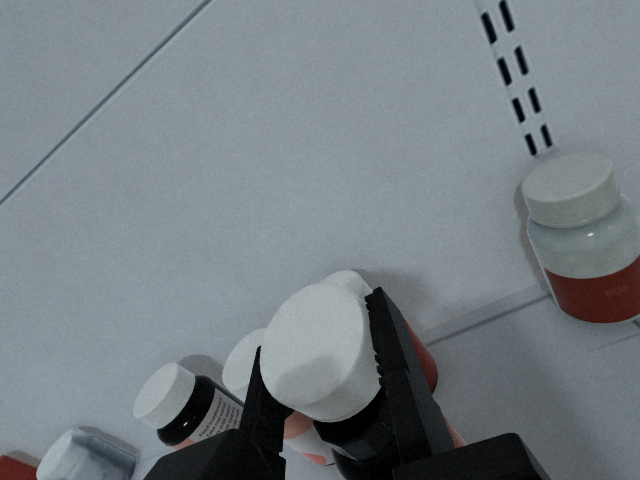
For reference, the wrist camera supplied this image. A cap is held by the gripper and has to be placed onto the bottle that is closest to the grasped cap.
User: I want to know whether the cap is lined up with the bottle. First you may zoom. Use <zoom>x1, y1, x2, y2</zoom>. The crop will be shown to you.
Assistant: <zoom>200, 160, 520, 480</zoom>
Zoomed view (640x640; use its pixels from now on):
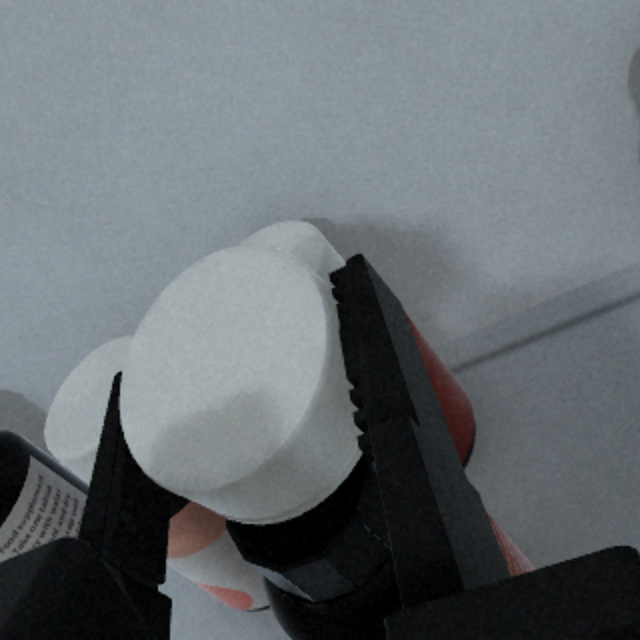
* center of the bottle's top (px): (295, 478)
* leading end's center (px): (270, 390)
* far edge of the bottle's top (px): (252, 434)
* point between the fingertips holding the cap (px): (251, 342)
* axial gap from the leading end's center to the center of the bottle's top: 38.4 mm
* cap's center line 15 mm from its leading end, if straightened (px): (227, 347)

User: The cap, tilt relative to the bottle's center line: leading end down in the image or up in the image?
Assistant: up

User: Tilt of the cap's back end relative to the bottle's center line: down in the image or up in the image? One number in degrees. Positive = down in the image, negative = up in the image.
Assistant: +7.9

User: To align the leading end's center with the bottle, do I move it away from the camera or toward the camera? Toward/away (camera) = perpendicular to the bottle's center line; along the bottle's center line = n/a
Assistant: away

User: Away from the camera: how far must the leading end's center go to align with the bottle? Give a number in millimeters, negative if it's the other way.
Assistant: +16.2

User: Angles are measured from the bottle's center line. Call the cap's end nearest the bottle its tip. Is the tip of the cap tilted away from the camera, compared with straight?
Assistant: Yes
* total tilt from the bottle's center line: 12.9°
